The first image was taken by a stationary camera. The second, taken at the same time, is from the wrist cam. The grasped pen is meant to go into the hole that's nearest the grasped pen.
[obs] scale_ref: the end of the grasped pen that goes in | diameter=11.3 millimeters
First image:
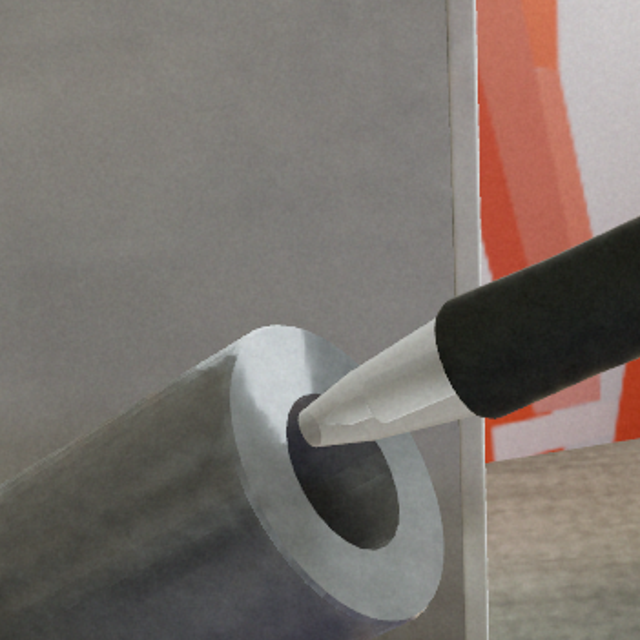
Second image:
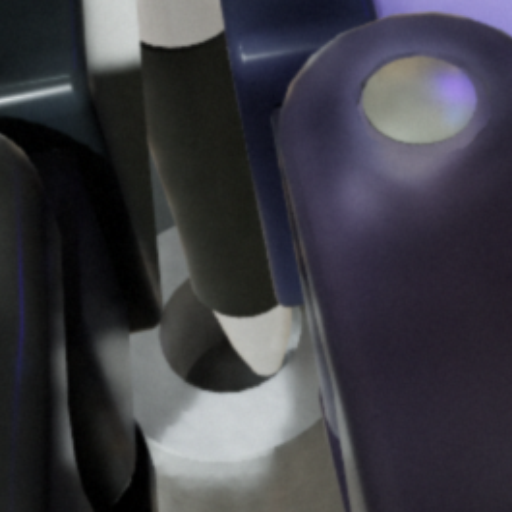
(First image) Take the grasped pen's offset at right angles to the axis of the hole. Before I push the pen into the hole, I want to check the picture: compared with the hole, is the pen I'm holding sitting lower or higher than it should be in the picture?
higher
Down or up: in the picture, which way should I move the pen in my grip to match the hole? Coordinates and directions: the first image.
down
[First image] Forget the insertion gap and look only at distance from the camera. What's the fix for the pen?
Move it away from the camera.
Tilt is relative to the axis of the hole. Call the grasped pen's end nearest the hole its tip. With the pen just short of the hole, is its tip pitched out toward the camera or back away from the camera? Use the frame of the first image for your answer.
Out toward the camera
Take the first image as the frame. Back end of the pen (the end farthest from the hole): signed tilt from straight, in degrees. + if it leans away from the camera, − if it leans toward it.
3°
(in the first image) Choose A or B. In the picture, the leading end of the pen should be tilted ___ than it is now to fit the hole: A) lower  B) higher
A
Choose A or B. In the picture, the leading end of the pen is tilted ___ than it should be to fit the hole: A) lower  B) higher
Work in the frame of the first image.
B
